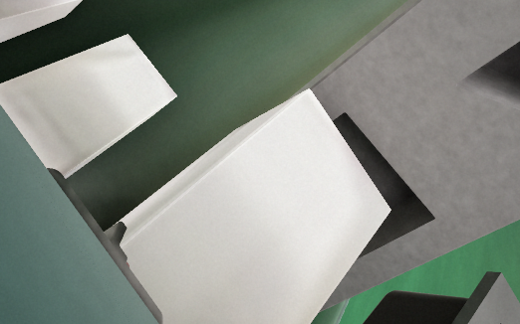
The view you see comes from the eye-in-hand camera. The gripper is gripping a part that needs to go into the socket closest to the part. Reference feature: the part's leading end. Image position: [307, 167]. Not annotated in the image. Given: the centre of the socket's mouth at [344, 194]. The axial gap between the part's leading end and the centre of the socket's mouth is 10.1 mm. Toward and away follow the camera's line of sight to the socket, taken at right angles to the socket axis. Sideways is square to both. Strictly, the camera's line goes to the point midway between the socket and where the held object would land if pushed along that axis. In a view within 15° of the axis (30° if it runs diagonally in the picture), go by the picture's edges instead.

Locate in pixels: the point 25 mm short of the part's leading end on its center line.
[267, 208]
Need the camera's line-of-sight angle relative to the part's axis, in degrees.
48
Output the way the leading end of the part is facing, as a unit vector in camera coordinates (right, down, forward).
[0.58, -0.48, 0.66]
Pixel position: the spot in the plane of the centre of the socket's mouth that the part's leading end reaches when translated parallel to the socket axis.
[316, 155]
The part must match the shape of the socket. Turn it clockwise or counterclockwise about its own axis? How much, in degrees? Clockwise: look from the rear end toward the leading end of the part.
7° counterclockwise
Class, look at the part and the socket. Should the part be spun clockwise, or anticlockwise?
anticlockwise
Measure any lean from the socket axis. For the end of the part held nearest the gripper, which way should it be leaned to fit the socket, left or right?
right
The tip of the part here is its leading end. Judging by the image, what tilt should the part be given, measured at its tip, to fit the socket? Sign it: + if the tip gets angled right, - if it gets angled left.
-7°
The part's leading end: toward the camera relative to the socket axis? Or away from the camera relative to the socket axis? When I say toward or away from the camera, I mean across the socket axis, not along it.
toward
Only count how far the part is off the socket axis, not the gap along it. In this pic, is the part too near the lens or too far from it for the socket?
Too near
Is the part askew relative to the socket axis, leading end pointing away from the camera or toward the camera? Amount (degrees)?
13° toward
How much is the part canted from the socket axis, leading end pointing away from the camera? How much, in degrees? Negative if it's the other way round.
-13
